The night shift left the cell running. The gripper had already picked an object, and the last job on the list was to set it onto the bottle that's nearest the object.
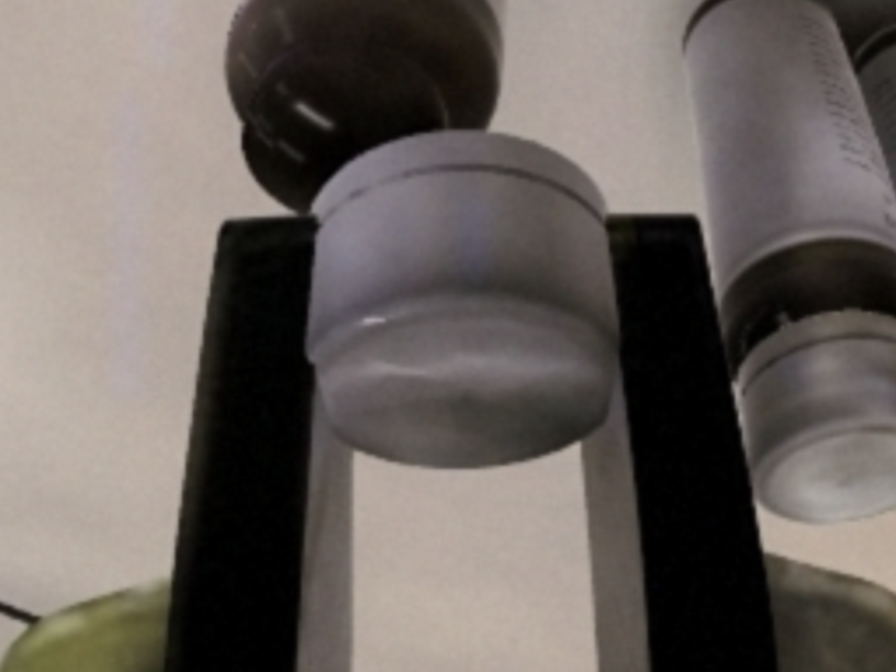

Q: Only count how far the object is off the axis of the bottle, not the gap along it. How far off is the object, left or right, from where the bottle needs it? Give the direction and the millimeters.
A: 9.8 mm right
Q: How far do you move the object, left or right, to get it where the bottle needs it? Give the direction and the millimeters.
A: 9.8 mm left
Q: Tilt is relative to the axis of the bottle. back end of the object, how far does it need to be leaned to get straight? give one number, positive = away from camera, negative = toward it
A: -2.0°
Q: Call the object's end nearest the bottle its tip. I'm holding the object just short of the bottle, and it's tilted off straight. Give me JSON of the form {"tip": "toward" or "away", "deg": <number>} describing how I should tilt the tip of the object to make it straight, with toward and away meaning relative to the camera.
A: {"tip": "away", "deg": 2.0}
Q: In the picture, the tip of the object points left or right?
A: left
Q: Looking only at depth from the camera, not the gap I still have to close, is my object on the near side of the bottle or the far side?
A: It's on the near side.
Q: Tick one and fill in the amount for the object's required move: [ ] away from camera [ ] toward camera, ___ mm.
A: Away from camera, 2.7 mm
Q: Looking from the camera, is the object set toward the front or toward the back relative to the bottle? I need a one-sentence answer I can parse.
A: It is set toward the front.
